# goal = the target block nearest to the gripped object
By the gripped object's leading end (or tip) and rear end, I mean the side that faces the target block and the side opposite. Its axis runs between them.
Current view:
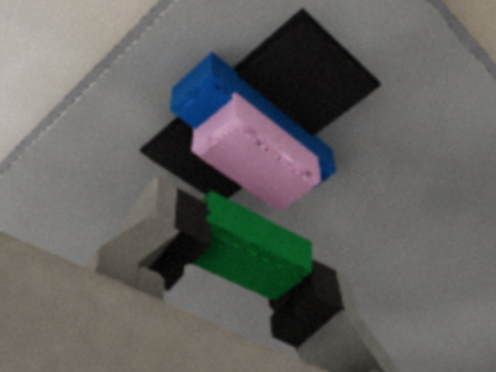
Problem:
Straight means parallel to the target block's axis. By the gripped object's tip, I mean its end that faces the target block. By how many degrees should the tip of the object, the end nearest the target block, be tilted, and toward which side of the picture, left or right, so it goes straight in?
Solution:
6° to the left
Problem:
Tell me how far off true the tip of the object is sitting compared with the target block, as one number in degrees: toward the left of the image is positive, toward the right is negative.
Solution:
-6°
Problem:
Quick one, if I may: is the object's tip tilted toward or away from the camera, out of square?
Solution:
Toward
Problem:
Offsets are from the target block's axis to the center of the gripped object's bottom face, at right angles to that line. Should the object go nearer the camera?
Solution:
Yes
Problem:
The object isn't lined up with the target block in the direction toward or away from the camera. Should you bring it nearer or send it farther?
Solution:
Nearer
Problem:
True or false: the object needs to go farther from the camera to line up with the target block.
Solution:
False
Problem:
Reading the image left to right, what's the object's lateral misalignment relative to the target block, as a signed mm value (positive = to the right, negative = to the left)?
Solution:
-3.7 mm
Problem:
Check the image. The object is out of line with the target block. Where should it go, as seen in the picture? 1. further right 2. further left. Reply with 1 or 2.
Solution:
1
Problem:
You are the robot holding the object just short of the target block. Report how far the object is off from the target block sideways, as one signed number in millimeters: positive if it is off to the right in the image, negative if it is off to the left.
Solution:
-3.7 mm
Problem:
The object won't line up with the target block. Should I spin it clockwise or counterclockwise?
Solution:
Spin it 10° clockwise.
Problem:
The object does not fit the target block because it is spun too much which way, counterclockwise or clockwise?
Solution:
counterclockwise
